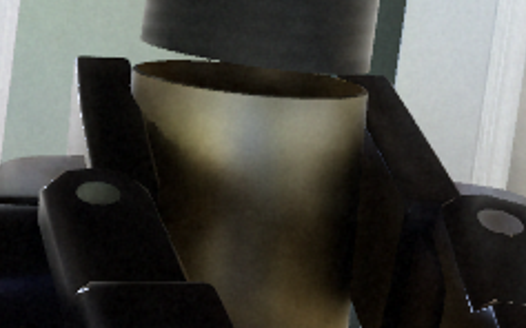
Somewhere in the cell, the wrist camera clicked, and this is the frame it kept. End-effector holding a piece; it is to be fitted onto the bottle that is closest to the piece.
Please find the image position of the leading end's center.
(248, 76)
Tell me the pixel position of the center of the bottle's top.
(253, 53)
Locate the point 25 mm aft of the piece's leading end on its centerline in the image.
(230, 266)
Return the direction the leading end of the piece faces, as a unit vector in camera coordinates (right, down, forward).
[0.08, -0.99, -0.06]
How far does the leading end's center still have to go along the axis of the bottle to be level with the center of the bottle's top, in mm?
3.3 mm
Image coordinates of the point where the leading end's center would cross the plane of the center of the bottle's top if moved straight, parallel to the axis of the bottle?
(251, 51)
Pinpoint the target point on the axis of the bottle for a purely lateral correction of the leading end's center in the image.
(249, 79)
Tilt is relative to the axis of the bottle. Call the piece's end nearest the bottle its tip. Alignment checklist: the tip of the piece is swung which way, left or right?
left
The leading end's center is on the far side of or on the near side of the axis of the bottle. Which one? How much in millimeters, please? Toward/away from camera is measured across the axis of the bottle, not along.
Can't tell exactly from this view: somewhere between 1.0 mm to the near side and 11.0 mm to the far side. A closer look or another angle would help.
